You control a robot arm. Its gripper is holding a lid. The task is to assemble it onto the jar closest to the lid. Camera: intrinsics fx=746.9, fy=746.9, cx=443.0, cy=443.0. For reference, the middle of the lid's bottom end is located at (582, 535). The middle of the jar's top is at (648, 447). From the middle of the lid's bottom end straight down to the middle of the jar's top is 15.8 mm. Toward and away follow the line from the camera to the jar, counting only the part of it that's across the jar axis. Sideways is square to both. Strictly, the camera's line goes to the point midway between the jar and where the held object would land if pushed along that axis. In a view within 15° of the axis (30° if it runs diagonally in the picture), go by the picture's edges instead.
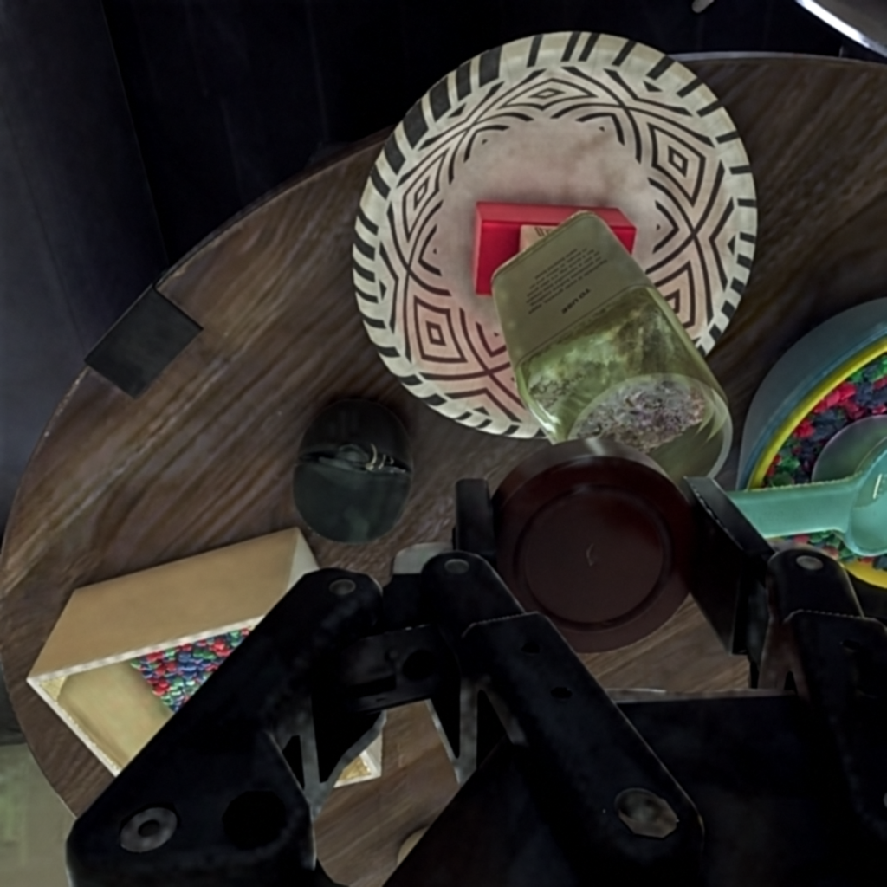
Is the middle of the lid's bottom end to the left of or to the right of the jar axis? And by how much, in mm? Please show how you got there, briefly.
Leading end at (582, 535), jar at (648, 447)
Gap along the axis ≈ 15.8 mm
Pushed straight on, it lands at (569, 493)
Its miss has a component of 90.3 px to the left
Scale that way ≈ 4.34 px/mm
Offset = 90.3 / 4.34 = 20.8 mm
Answer: left, 20.8 mm

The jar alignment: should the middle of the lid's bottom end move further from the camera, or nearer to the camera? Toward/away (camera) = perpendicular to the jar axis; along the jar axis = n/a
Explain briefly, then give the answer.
Leading end at (582, 535), jar at (648, 447)
Gap along the axis ≈ 15.8 mm
Pushed straight on, it lands at (569, 493)
Its miss has a component of 14.9 px further from the camera
Scale that way ≈ 3.42 px/mm
Offset = 14.9 / 3.42 = 4.4 mm
Answer: nearer

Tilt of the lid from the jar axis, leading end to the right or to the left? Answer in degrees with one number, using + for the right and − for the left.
-4

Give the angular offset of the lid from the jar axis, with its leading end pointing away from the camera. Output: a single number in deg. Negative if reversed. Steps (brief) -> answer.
If it were straight, the lid would be seen about 41° from end-on
It's seen about 28° from end-on
Its rear end leans 41 - 28 = 13° nearer to the camera, so its leading end points further from the camera
Answer: 13

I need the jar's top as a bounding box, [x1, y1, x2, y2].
[565, 373, 732, 513]

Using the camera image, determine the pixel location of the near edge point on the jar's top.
(624, 380)

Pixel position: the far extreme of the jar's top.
(670, 508)

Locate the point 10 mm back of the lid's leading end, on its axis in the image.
(591, 556)

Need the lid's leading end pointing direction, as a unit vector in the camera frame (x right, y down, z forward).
[-0.01, -0.32, 0.95]

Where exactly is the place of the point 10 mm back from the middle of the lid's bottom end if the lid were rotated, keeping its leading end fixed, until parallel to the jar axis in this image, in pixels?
(591, 565)
